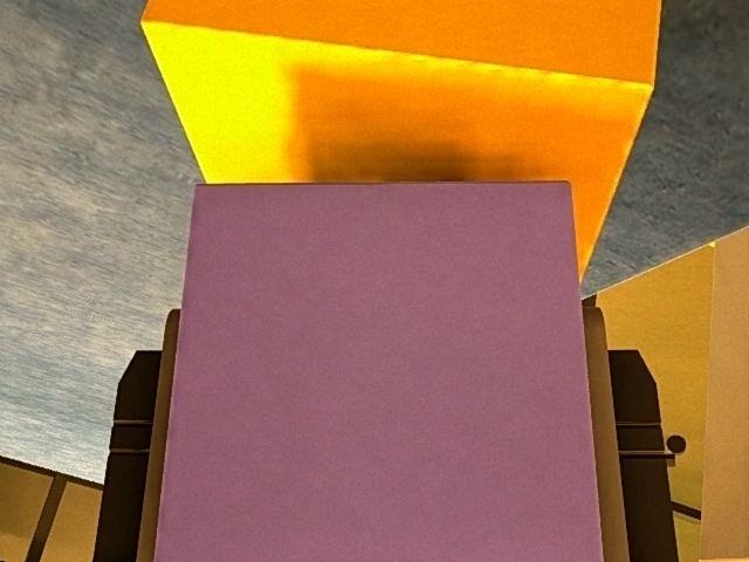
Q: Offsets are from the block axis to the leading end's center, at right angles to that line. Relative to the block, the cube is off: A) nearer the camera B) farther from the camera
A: A
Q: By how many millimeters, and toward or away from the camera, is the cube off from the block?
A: 3 mm toward the camera.
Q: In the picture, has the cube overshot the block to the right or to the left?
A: It has overshot to the right.
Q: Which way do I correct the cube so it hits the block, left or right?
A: left
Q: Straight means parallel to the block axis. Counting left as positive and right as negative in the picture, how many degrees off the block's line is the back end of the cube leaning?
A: -11°
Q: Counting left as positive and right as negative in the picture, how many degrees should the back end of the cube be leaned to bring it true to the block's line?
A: 11°
